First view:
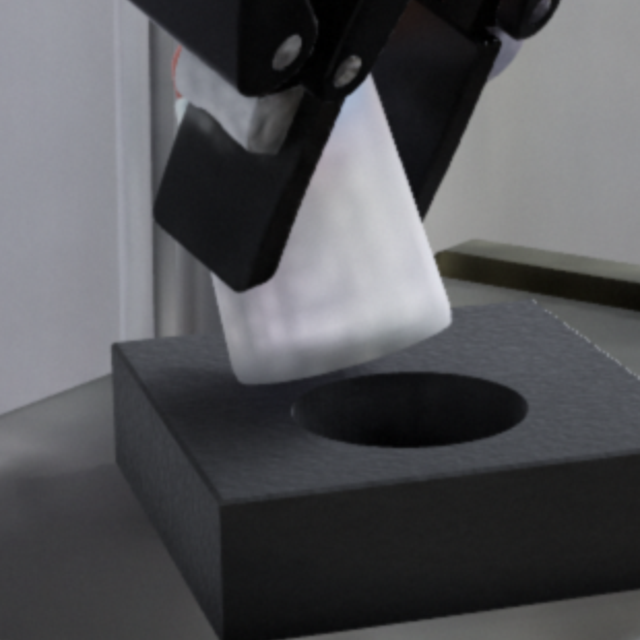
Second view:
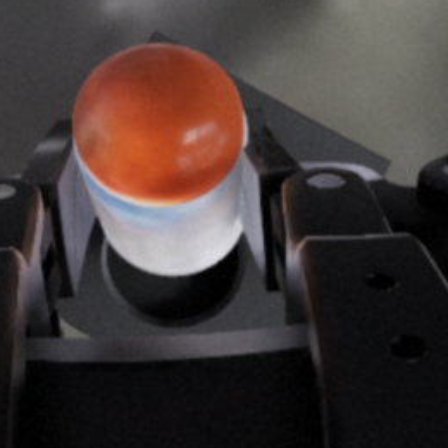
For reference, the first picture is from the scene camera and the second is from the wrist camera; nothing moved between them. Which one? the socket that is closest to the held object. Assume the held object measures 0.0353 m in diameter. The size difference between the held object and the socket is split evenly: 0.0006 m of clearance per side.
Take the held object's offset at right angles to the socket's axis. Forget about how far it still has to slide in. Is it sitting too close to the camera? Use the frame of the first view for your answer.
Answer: No

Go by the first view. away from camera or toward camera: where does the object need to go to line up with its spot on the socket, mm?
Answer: toward camera, 9 mm

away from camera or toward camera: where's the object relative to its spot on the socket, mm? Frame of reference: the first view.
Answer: away from camera, 9 mm

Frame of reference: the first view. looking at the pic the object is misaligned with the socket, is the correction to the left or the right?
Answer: to the right

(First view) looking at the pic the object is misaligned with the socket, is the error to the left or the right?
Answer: to the left

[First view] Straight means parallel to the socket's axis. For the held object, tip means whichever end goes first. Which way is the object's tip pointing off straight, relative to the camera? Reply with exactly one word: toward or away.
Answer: toward

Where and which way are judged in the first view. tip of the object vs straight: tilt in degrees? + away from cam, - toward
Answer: -8°

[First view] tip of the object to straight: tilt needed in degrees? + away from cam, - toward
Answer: +8°

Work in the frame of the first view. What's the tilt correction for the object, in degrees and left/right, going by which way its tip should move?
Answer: 14° left

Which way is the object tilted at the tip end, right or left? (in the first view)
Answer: Right
